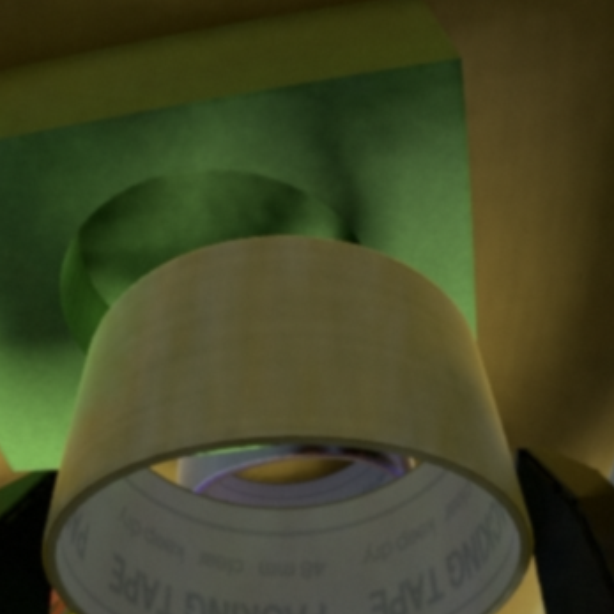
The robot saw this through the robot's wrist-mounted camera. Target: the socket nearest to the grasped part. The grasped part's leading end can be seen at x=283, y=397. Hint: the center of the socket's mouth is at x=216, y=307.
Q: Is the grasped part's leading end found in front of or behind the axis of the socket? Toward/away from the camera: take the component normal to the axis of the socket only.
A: In front
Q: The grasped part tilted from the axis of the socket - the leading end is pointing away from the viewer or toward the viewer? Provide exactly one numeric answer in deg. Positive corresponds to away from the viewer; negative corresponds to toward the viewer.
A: 0
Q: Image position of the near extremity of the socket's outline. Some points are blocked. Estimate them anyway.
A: x=214, y=168
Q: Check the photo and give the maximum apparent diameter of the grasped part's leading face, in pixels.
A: 393
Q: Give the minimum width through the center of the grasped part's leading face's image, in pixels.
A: 276
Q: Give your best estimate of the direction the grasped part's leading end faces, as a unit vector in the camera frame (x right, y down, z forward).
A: [-0.04, -0.50, 0.87]
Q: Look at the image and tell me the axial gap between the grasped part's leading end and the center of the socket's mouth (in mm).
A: 45.4
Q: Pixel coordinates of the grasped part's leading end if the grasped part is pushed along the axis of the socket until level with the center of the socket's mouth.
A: x=277, y=265
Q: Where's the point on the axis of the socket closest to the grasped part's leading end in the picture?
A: x=210, y=441
